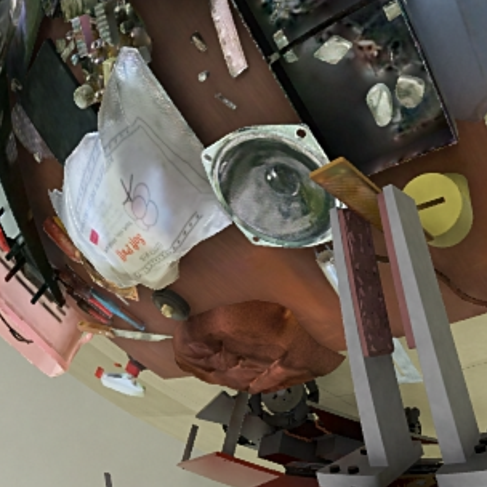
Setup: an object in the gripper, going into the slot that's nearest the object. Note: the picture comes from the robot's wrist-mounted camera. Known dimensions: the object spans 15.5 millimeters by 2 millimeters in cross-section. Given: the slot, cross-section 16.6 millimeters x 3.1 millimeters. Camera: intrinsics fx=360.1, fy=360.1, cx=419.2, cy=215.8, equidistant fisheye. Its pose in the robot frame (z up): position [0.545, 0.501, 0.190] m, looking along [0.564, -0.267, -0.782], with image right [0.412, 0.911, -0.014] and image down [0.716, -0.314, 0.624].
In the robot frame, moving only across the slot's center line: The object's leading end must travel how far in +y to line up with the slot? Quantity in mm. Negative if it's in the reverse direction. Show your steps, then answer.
Move right ≈ 3.2 mm, along [0.16, 0.97, 0.18]
Move down in the image ≈ -20.5 mm, along [0.55, -0.23, 0.80]
y: 3.2 × 0.97 + -20.5 × -0.23 = 7.8 mm
So: 7.8
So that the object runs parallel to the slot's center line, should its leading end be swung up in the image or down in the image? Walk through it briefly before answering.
Leading end at x=420, y=244
50 mm back along its center line: x=362, y=198
If it were straight, that would be at x=375, y=219
The difference has a component of 22.8 px up in the image
At about 2.69 px/mm, that's 22.8 / 2.69 = 8.5 mm
Its back end leans asin(8.5 / 50) = 10° that way, so its leading end points down in the image
So: up
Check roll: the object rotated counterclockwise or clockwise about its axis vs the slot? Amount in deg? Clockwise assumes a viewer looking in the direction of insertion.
counterclockwise, 1 deg
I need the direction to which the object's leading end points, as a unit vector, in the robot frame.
[0.92, 0.04, -0.40]
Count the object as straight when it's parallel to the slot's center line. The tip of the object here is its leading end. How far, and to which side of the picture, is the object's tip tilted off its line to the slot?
7° to the right
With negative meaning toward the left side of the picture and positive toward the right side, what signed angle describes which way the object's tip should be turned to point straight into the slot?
-7°
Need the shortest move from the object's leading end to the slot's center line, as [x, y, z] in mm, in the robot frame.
[-10.7, 7.9, -15.9]
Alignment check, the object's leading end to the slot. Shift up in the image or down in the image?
up
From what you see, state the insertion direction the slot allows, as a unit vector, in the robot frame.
[0.82, -0.03, -0.57]
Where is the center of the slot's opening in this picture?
x=428, y=204
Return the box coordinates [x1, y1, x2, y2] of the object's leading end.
[406, 237, 435, 250]
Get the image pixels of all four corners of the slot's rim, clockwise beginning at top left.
x=412, y=206, x=443, y=196, x=445, y=202, x=414, y=212
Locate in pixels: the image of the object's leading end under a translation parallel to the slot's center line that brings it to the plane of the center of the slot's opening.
x=422, y=245
